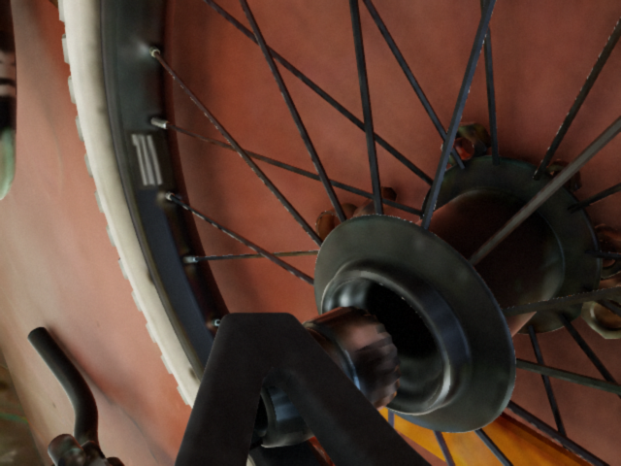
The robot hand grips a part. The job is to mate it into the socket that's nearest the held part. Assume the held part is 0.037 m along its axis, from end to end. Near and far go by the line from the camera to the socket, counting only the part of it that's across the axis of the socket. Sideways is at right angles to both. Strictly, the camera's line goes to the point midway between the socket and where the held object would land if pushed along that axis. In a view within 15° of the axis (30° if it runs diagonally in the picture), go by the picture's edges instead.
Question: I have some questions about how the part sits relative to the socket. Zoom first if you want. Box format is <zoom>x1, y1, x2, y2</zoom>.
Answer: <zoom>170, 156, 480, 466</zoom>
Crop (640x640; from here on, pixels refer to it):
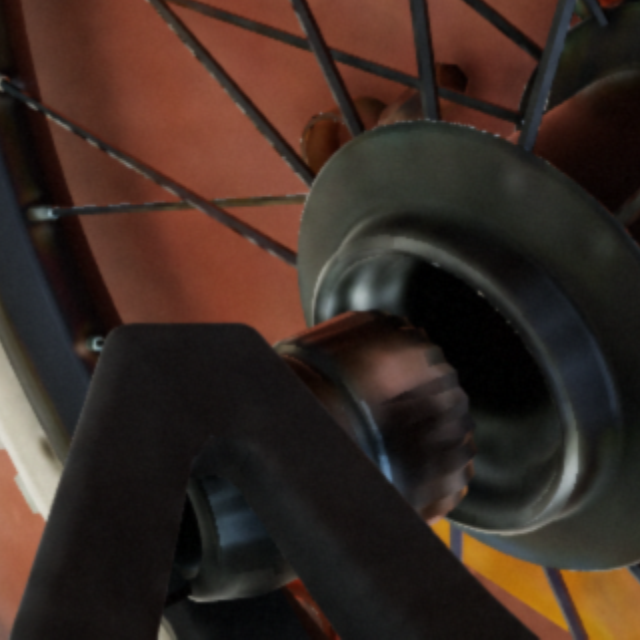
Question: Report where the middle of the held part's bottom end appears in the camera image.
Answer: (409,406)
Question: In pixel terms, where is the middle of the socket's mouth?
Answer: (428,391)
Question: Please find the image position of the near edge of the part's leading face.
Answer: (461,365)
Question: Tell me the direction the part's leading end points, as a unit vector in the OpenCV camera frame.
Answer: [0.80, -0.21, 0.56]
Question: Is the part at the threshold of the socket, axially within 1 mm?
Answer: No
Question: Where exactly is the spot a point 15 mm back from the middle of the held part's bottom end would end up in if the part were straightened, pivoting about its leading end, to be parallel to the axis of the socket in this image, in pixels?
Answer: (316,480)
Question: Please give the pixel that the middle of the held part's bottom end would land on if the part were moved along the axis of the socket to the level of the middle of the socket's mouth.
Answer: (442,380)
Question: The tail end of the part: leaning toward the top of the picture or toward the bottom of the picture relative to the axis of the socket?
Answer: Up
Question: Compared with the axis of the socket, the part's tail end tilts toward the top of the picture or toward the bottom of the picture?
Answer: Up
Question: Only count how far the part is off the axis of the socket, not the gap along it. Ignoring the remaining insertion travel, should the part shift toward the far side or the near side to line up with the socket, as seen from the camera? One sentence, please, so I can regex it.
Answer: It should shift toward the far side.
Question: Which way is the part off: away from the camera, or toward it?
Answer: toward
